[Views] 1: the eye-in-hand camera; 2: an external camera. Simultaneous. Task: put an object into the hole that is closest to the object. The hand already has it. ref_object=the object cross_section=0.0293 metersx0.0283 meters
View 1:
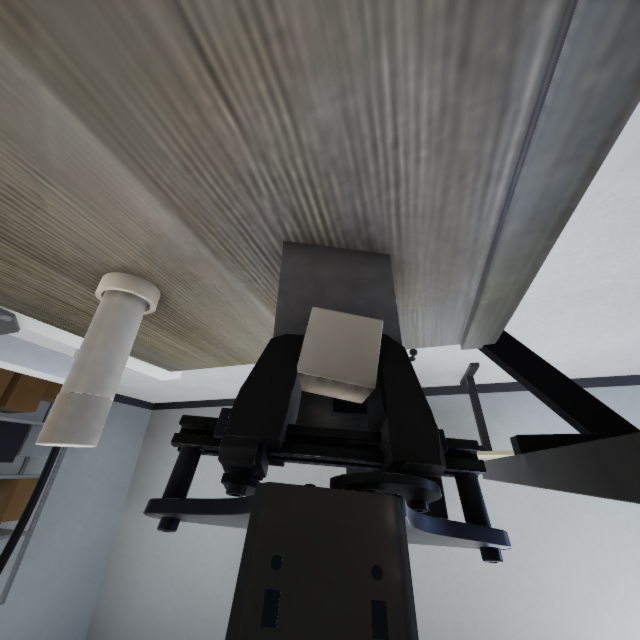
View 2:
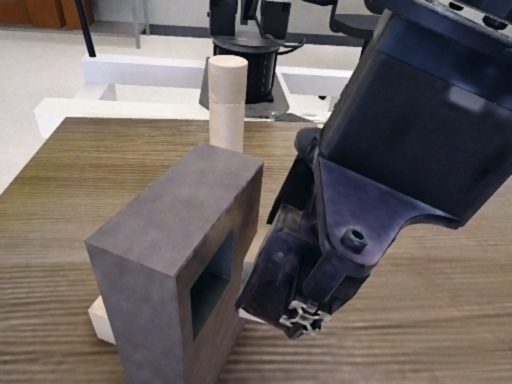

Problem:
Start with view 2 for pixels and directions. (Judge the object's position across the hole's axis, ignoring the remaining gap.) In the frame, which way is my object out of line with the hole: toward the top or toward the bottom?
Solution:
top
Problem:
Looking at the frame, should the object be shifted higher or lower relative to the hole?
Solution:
Lower
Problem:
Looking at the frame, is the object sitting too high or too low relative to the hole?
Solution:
Too high
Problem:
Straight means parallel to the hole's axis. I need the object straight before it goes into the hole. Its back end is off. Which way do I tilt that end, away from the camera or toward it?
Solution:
Toward the camera.
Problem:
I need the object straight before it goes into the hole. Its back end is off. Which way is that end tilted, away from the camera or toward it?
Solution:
Away from the camera.
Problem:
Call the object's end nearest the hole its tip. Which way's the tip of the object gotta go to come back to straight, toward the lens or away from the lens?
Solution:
Away
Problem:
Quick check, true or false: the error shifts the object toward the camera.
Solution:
False
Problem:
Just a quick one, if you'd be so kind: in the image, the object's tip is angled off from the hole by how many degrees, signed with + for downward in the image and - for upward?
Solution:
+7°
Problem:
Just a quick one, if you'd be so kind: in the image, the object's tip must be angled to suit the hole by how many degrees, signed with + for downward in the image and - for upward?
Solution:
-7°
